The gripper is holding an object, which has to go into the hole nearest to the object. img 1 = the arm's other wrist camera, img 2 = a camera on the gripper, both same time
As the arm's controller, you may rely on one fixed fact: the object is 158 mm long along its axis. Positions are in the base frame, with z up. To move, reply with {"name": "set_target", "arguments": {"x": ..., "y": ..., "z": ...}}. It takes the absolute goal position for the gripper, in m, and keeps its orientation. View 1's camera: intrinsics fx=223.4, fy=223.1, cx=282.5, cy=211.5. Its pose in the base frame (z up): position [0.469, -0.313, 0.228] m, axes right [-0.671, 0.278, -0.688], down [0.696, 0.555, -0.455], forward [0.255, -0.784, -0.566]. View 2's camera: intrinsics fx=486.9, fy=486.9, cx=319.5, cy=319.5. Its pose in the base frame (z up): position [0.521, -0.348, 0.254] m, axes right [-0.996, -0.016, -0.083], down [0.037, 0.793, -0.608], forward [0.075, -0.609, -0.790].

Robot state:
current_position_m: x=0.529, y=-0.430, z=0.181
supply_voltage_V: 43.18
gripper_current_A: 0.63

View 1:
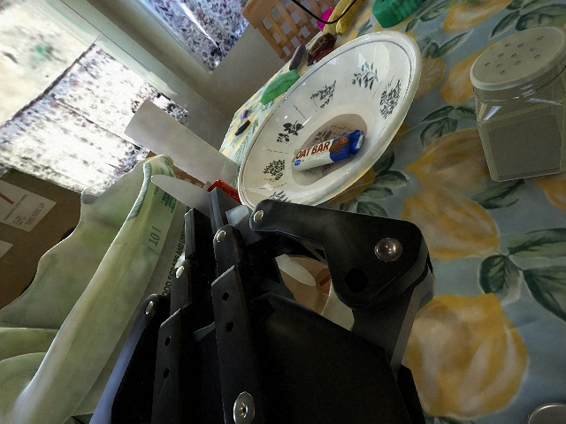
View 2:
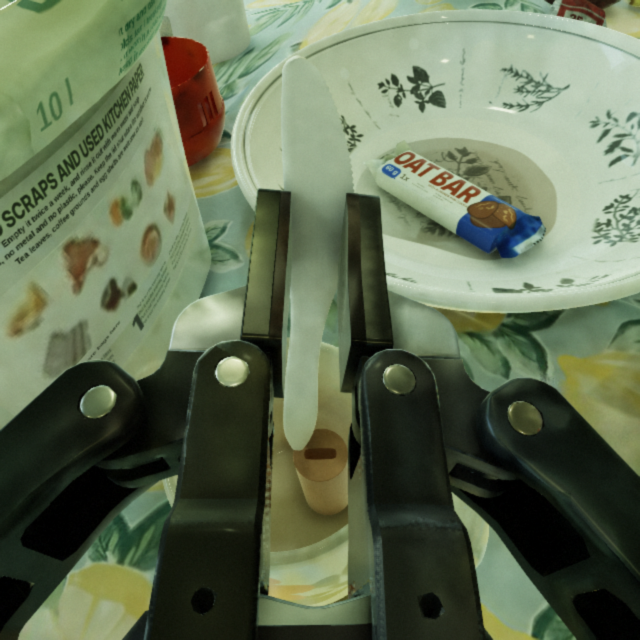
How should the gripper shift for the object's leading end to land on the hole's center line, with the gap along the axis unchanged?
{"name": "set_target", "arguments": {"x": 0.520, "y": -0.429, "z": 0.181}}
